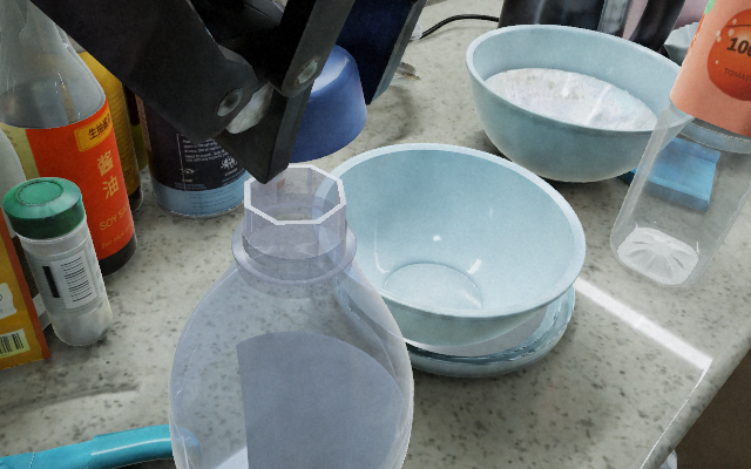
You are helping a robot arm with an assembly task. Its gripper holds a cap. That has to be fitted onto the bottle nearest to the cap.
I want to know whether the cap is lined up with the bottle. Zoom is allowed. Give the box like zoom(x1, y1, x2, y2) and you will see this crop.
zoom(190, 60, 390, 260)
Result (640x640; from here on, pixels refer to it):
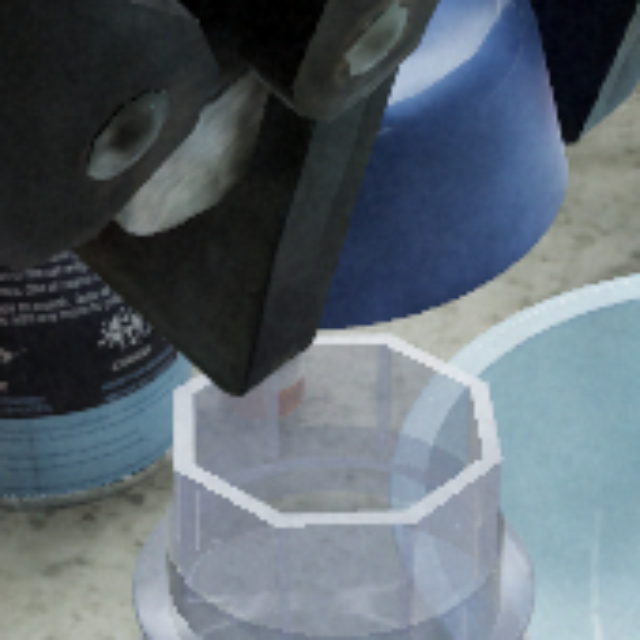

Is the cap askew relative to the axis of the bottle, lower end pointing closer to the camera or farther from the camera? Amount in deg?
4° farther

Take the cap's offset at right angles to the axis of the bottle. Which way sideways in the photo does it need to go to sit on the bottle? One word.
left

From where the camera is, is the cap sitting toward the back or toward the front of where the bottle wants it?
back

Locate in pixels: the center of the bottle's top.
(336, 424)

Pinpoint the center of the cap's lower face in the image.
(365, 204)

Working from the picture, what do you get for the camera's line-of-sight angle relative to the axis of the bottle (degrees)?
54

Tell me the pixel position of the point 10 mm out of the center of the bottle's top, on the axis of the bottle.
(336, 317)

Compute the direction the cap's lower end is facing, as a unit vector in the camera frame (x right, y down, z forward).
[0.13, 0.70, 0.70]

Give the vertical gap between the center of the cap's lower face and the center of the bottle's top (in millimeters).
14

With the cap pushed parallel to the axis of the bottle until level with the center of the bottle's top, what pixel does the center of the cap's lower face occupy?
(363, 347)
